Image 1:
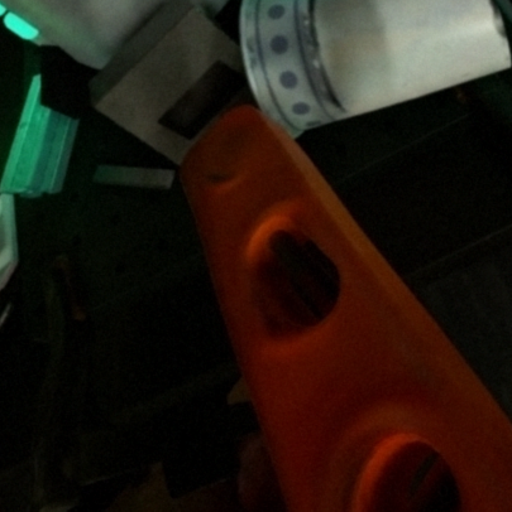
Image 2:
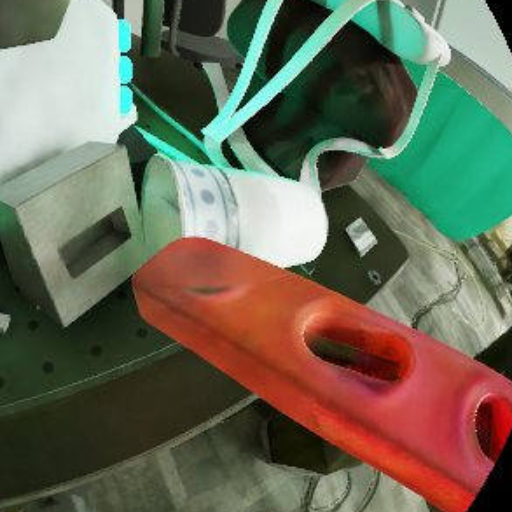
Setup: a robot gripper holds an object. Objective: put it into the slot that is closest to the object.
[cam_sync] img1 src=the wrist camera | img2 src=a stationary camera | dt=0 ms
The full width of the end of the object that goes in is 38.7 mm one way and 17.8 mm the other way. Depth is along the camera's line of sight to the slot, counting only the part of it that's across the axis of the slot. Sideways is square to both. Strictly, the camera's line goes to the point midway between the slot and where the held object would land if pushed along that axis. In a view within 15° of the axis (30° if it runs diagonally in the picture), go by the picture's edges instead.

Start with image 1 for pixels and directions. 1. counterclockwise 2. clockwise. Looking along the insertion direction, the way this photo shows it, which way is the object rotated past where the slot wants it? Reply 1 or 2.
2
